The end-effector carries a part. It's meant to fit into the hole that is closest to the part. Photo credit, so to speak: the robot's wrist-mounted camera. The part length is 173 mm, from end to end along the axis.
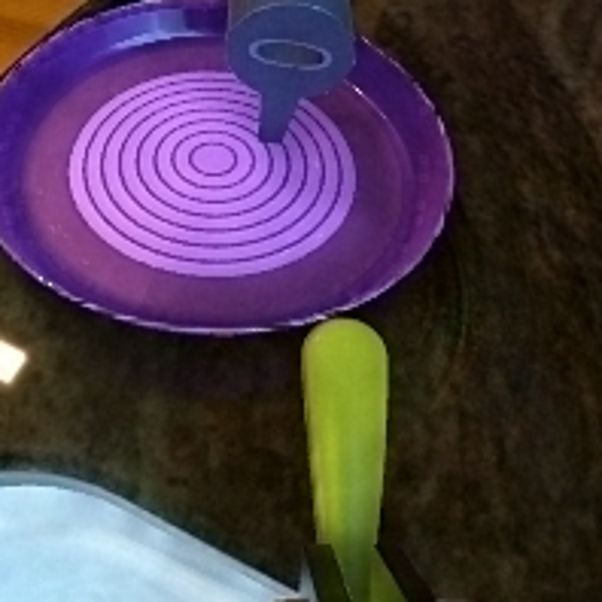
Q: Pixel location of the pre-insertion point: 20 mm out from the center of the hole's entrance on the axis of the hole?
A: (291, 88)
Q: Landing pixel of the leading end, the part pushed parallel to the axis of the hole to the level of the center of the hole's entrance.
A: (329, 53)
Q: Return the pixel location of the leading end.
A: (343, 318)
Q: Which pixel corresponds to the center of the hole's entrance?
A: (290, 54)
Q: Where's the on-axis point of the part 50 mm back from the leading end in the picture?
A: (345, 508)
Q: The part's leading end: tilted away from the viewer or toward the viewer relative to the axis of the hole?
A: toward
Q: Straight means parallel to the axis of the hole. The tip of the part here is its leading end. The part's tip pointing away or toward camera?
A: toward
